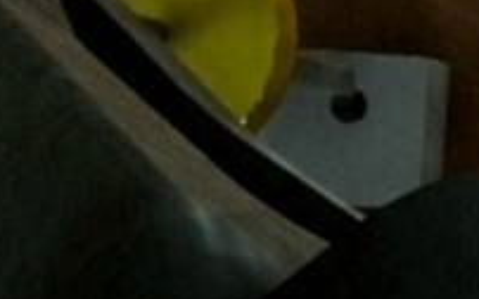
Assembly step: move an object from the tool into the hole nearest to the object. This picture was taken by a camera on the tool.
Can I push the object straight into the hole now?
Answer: No. Tilt the object's rear end 13° right and 4° down in the image, pivoting on its leading end. Move the object 0.0005 m left and 0.0035 m down in the image. Then slide it straight in.
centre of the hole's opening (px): (348, 105)
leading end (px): (350, 82)
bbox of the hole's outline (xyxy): [330, 86, 366, 123]
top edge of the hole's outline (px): (348, 86)
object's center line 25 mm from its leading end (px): (287, 66)
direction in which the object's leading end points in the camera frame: [0.38, 0.06, 0.92]
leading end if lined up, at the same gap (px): (347, 105)
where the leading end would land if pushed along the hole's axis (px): (351, 82)
